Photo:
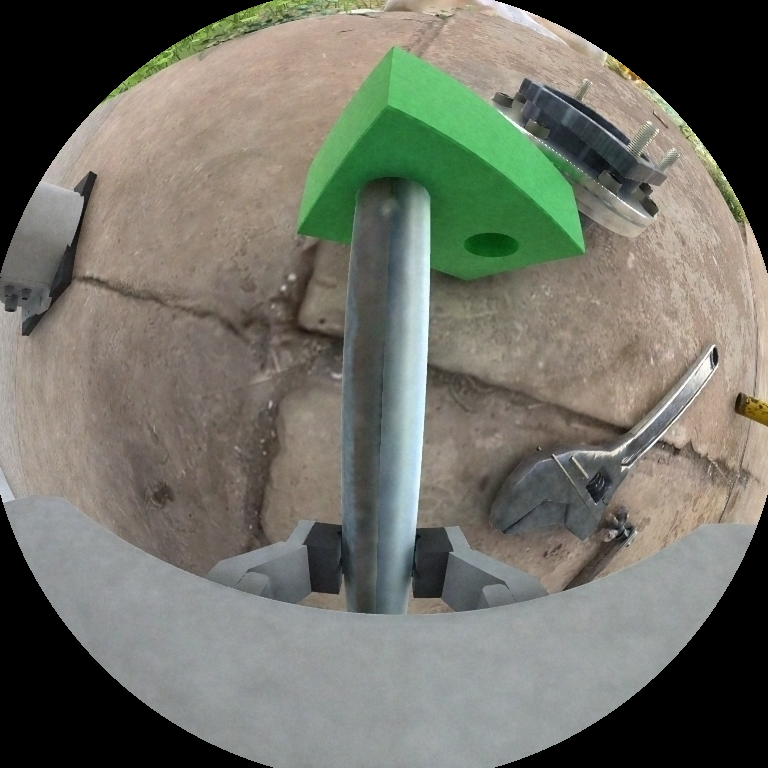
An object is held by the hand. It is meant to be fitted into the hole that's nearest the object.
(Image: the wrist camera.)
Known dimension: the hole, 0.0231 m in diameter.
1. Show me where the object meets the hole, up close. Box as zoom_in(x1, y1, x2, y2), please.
zoom_in(280, 110, 620, 450)
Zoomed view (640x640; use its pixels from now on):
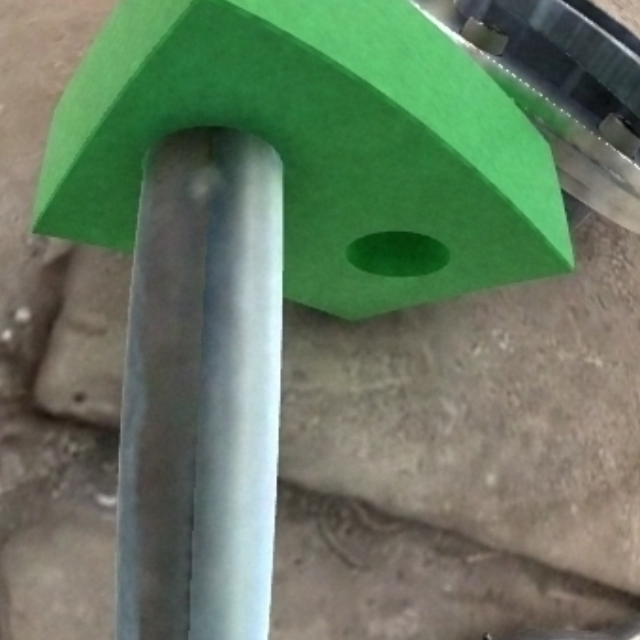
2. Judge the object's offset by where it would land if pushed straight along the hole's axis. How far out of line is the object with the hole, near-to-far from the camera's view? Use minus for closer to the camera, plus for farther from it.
-3 mm
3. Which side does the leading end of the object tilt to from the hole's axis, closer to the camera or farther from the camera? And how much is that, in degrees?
1° farther
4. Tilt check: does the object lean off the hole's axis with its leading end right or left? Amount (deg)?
1° left
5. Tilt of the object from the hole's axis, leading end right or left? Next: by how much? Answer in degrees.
1° left
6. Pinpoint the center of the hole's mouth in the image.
[213, 170]
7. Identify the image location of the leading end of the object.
[213, 164]
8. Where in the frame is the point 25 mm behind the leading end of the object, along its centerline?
[208, 303]
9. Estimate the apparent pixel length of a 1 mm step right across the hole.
6.2
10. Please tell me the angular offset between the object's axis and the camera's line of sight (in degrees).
54
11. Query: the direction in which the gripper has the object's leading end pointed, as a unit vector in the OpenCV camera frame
[0.04, -1.00, -0.05]
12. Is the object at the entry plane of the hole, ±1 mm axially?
Yes
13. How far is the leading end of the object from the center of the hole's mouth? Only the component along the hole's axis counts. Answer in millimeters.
1 mm
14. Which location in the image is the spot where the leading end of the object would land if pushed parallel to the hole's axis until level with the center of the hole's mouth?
[213, 161]
